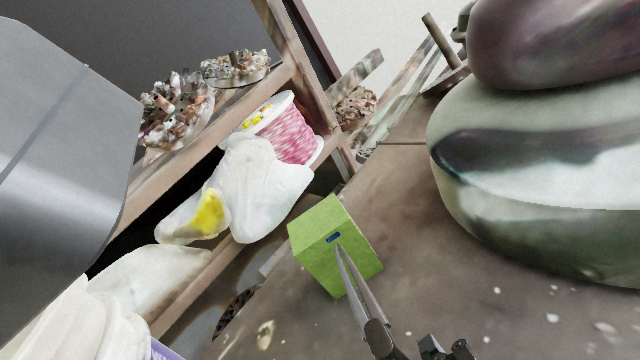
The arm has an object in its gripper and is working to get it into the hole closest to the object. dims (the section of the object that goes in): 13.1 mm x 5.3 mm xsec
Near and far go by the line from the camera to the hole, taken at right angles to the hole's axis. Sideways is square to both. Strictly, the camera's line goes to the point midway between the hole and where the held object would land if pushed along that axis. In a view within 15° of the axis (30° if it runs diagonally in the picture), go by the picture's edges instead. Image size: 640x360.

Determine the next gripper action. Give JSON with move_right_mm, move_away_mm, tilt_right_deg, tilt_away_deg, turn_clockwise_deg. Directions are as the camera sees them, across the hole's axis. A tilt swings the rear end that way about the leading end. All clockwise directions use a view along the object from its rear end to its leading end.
{"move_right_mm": 0.3, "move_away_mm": -2.1, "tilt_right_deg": 0, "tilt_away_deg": -4, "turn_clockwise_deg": 2}

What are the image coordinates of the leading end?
(336, 245)

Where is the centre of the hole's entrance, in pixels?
(333, 237)

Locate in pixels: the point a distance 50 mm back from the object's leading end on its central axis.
(358, 291)

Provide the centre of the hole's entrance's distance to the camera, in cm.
25.0 cm

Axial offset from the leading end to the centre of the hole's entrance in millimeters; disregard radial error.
9 mm

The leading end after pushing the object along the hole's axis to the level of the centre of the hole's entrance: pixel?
(333, 239)

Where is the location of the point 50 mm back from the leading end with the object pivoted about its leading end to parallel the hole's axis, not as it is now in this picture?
(356, 288)
